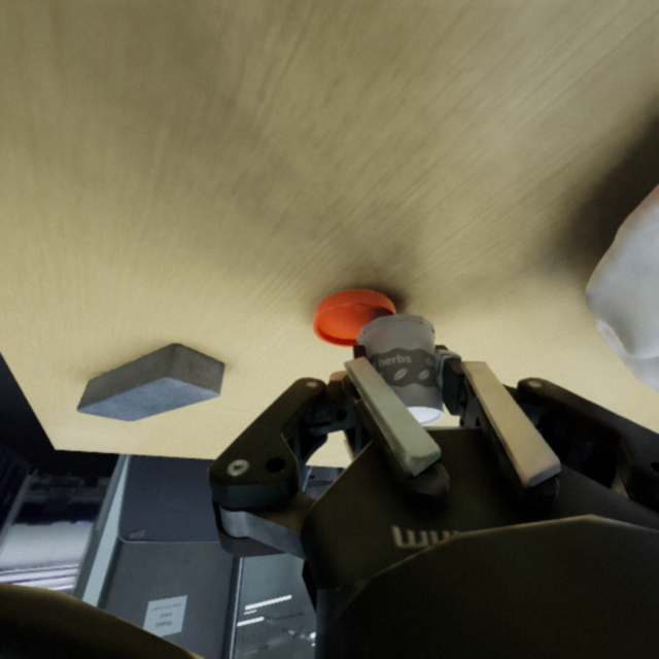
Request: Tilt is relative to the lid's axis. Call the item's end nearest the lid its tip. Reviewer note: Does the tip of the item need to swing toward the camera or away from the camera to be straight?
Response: The tip needs to swing 2° toward the camera.

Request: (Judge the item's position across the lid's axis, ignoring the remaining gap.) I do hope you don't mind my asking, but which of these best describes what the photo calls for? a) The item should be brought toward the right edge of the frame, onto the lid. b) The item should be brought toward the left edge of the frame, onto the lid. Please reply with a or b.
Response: b
